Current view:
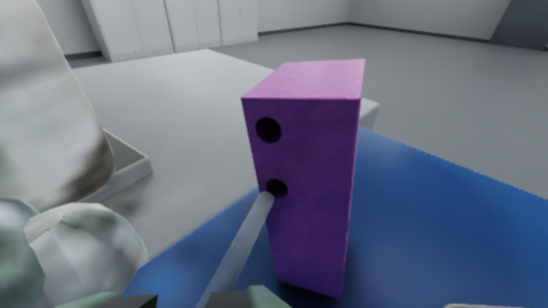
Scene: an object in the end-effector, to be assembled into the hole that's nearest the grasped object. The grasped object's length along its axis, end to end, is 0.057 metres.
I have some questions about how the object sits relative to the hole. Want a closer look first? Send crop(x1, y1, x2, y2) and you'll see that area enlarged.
crop(210, 180, 320, 290)
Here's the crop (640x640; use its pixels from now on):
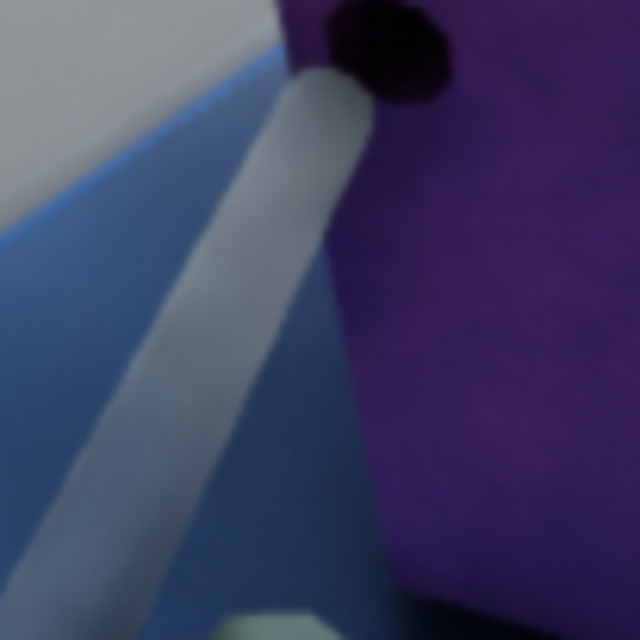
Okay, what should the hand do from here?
Shift the object 1.7 mm to the right and 4.5 mm toward the viewer. Then push it straight in.
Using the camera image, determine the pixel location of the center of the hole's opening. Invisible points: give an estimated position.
(388, 50)
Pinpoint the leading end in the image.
(335, 94)
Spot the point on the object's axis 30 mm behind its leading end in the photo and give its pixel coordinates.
(109, 555)
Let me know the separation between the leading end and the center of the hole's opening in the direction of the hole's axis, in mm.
1.2 mm
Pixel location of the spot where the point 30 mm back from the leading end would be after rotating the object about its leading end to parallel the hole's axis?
(100, 545)
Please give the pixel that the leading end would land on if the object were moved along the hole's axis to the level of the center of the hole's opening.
(342, 81)
